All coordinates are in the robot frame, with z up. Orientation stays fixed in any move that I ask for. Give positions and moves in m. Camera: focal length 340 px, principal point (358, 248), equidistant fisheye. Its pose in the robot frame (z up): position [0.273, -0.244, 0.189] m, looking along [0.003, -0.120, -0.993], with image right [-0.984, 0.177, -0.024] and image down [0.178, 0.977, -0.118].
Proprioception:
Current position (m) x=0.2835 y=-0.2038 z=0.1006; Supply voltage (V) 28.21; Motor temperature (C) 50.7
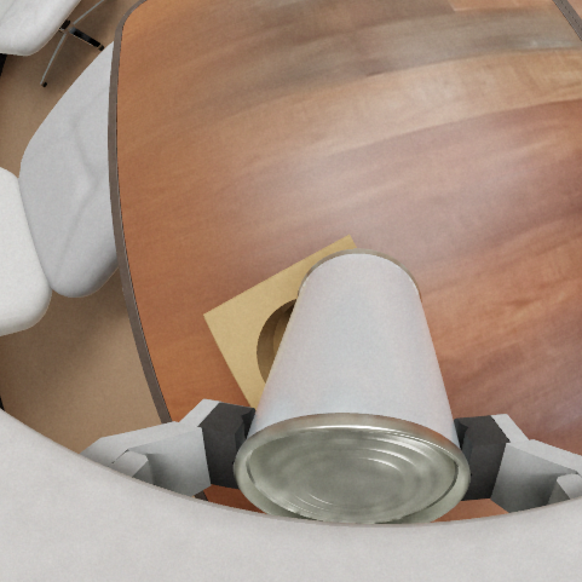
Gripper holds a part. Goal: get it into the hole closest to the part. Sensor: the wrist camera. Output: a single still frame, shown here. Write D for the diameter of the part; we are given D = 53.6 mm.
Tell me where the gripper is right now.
x=0.2835 y=-0.2038 z=0.1006

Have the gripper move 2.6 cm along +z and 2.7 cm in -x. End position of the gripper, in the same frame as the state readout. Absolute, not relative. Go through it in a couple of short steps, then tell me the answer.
Now at x=0.2835 y=-0.2038 z=0.1006
Move by x=-0.0270 y=0.0000 z=0.0260
x: 0.2835 - 0.0270 = 0.2565
y: -0.2038 + 0.0000 = -0.2038
z: 0.1006 + 0.0260 = 0.1266
=> x=0.2565 y=-0.2038 z=0.1266
